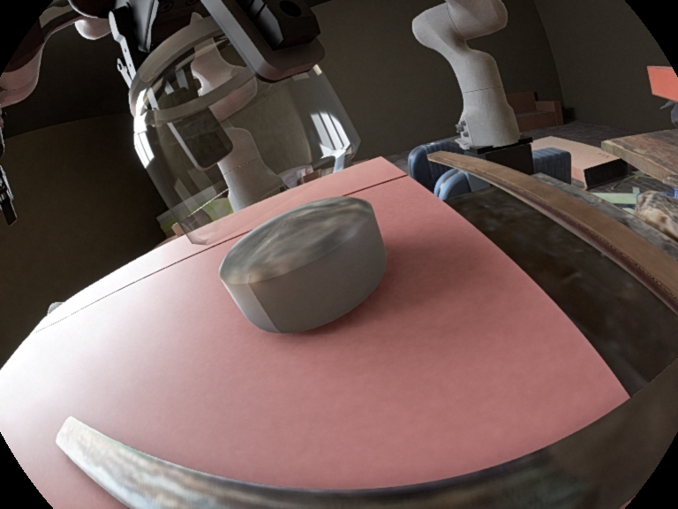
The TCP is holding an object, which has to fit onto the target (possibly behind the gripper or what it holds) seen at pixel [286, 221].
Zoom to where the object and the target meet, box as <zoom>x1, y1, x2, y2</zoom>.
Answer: <zoom>170, 10, 490, 330</zoom>
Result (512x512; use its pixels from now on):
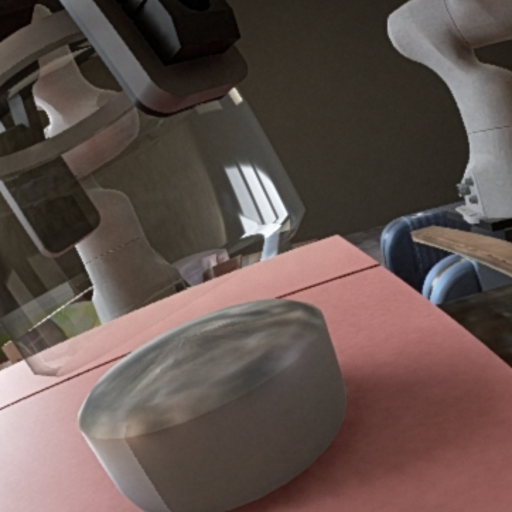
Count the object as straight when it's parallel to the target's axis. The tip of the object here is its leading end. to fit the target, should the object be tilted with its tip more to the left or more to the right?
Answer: left
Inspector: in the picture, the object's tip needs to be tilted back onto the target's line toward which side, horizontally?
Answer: Left
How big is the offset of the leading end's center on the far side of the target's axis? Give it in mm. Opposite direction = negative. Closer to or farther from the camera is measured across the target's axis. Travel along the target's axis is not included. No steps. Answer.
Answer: -1.5
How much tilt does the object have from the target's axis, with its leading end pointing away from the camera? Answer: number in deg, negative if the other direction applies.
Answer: -4
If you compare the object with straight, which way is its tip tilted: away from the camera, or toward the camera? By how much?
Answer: Toward the camera, 4 degrees
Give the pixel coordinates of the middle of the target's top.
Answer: (185, 338)
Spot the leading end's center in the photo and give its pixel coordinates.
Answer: (172, 295)
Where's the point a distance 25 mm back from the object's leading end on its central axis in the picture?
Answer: (121, 209)
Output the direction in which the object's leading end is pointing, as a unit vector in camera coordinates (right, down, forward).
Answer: [0.46, 0.80, 0.39]
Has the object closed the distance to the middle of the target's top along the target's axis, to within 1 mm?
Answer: no
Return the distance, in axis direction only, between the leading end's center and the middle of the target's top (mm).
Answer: 11.9
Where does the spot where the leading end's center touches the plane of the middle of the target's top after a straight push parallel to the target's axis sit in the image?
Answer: (191, 337)
